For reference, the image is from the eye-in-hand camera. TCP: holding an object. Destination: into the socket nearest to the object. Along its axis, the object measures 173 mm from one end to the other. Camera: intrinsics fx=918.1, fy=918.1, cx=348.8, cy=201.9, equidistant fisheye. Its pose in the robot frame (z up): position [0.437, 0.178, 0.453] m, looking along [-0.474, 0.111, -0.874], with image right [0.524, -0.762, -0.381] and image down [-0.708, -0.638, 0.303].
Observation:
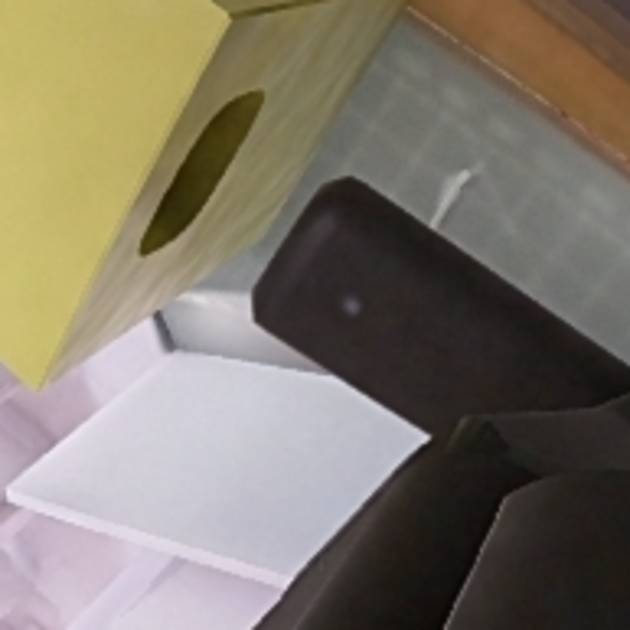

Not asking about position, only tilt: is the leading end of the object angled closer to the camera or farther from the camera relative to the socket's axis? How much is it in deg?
closer, 8 deg
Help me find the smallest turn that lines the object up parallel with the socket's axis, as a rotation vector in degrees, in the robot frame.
[-9, 0, 0]
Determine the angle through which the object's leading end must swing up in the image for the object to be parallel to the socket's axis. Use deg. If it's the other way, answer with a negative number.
4
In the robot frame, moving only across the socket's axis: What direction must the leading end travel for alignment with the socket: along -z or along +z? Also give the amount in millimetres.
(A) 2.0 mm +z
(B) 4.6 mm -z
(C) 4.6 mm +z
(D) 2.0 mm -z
C
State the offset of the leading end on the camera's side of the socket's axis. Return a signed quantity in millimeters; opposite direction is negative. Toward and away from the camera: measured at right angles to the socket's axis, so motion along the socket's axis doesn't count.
-5.3
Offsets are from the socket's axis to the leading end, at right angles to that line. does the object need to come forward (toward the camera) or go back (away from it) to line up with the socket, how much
forward, 5.3 mm
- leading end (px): [285, 238]
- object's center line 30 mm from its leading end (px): [470, 361]
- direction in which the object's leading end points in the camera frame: [-0.83, -0.56, 0.00]
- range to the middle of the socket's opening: 12.1 cm
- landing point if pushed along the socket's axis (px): [210, 179]
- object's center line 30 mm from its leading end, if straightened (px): [464, 377]
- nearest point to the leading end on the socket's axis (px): [279, 236]
